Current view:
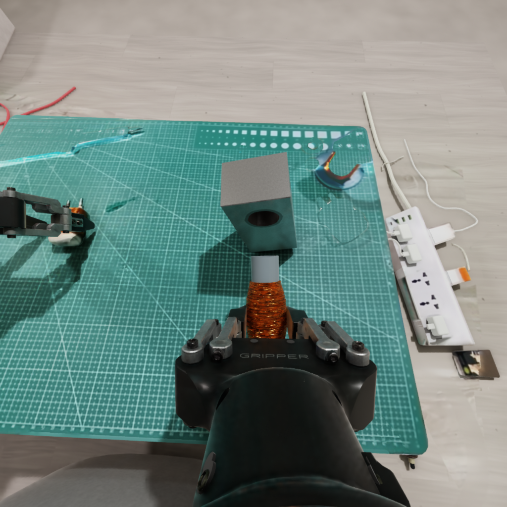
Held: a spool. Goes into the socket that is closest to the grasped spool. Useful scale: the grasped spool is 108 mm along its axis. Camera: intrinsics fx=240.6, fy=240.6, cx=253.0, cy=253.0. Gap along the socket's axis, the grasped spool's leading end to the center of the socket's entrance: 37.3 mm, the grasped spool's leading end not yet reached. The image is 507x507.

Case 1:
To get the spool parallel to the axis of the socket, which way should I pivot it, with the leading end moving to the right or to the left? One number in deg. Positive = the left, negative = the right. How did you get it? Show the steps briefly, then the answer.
Leading end at [264, 256]
50 mm back along its center line: [266, 312]
If it were straight, that would be at [266, 313]
The difference has a component of 0.7 px to the left
At about 1.17 px/mm, that's 0.7 / 1.17 = 0.6 mm
Its rear end leans asin(0.6 / 50) = 1° that way, so its leading end points to the right
So: 1
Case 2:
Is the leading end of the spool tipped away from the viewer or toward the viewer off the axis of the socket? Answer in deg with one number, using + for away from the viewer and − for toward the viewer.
-21
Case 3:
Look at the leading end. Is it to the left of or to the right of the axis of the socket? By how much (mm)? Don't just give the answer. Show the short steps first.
Leading end at [264, 256], socket at [263, 218]
Gap along the axis ≈ 37.3 mm
Pushed straight in, it lands at [263, 218]
Its miss has a component of 0.4 px to the left
Scale that way ≈ 1.06 px/mm
Offset = 0.4 / 1.06 = 0.4 mm
So: left, 0.4 mm
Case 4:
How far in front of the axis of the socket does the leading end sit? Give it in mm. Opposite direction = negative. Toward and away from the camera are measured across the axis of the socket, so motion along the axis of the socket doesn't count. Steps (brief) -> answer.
Leading end at [264, 256], socket at [263, 218]
Gap along the axis ≈ 37.3 mm
Pushed straight in, it lands at [263, 218]
Its miss has a component of 0.1 px toward the viewer
Scale that way ≈ 0.51 px/mm
Offset = 0.1 / 0.51 = 0.2 mm
So: 0.2
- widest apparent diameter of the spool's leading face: 28 px
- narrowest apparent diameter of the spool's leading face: 1 px
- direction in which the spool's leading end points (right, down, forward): [-0.03, -1.00, -0.02]
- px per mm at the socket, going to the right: 1.1
